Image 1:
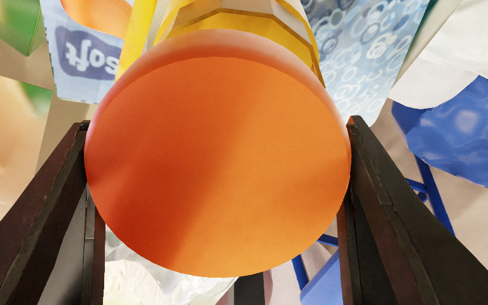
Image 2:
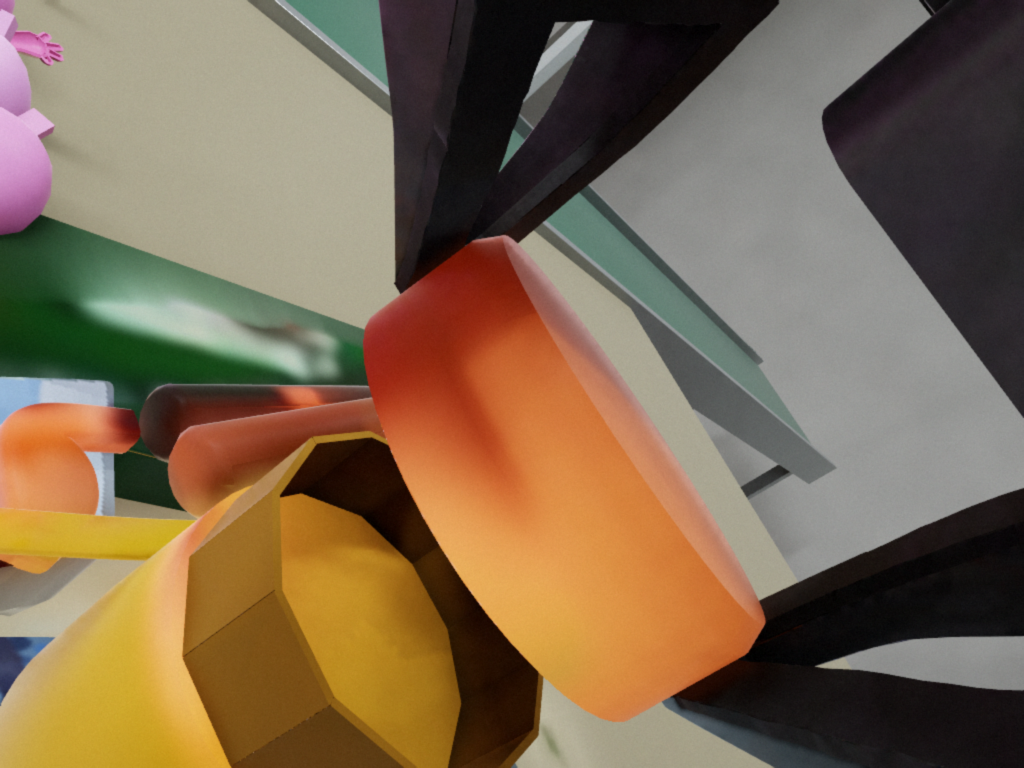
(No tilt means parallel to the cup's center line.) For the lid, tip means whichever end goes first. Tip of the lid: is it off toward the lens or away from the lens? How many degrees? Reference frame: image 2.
Toward the lens, 10°
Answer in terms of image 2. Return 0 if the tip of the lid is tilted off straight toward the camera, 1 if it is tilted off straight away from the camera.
0
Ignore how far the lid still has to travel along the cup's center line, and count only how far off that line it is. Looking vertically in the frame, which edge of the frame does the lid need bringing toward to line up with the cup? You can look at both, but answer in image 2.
The bottom edge
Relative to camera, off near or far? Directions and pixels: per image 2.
Near
